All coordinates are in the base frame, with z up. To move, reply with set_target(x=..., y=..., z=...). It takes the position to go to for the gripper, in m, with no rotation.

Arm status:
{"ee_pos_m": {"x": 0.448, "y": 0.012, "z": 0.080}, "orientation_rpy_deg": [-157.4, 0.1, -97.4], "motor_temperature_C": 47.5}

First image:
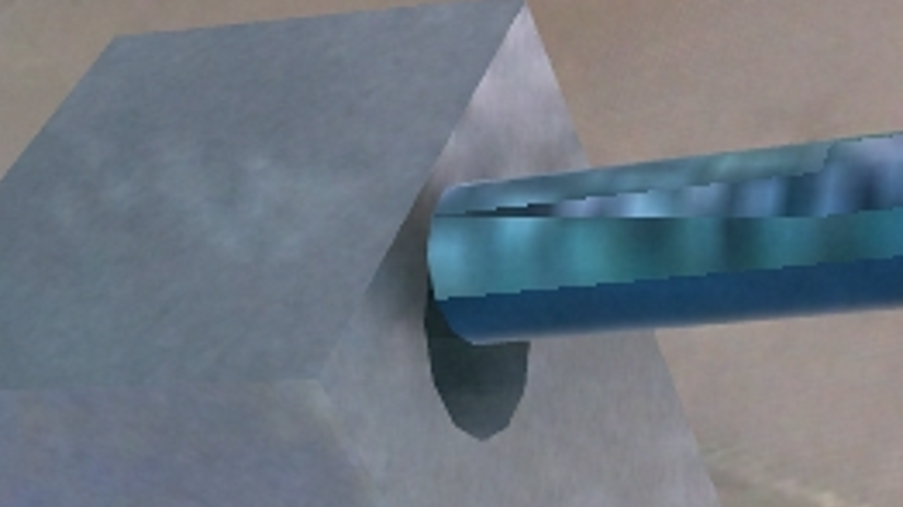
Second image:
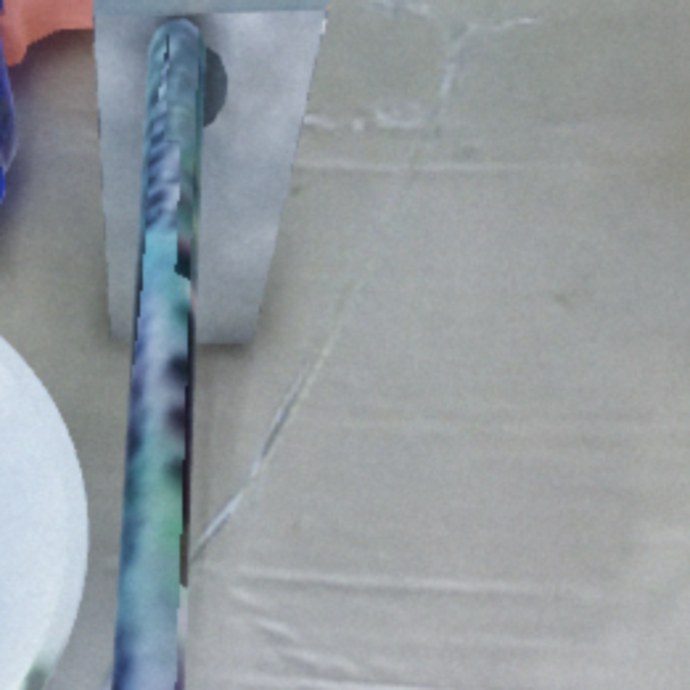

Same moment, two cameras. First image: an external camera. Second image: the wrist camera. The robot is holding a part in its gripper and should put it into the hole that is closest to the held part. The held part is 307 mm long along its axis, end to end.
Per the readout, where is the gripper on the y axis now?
0.012 m
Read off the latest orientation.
[-157.4, 0.1, -97.4]
